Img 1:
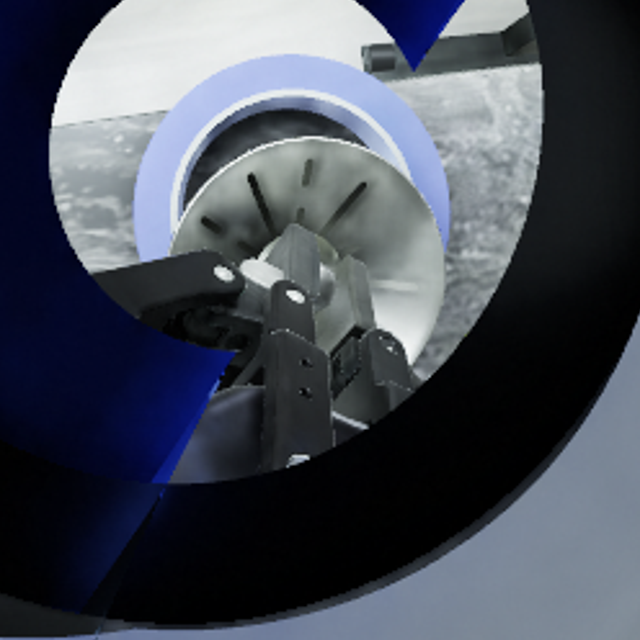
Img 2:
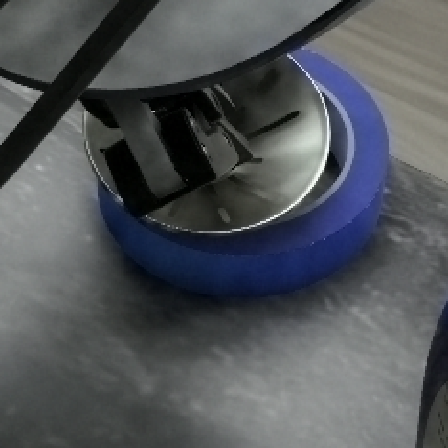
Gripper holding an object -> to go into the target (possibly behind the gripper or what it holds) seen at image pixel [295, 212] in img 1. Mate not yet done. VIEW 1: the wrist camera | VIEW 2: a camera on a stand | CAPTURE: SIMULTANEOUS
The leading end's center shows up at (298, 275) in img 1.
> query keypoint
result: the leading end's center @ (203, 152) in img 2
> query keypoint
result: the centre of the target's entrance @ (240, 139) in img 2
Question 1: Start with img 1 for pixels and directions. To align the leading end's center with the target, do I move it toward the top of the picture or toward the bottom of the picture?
up
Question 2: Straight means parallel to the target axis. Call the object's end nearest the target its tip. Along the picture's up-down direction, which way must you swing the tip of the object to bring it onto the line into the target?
Downward
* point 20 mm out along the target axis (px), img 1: (302, 211)
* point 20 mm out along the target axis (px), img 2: (242, 101)
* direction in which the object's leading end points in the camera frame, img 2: [0.02, 0.52, 0.86]
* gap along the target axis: 9.5 mm
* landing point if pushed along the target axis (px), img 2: (203, 169)
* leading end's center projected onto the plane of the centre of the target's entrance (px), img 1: (294, 272)
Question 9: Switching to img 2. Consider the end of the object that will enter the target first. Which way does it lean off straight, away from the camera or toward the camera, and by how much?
Away from the camera, 9°
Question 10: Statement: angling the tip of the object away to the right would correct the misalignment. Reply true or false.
true
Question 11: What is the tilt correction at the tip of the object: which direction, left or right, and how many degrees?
Right, 4°
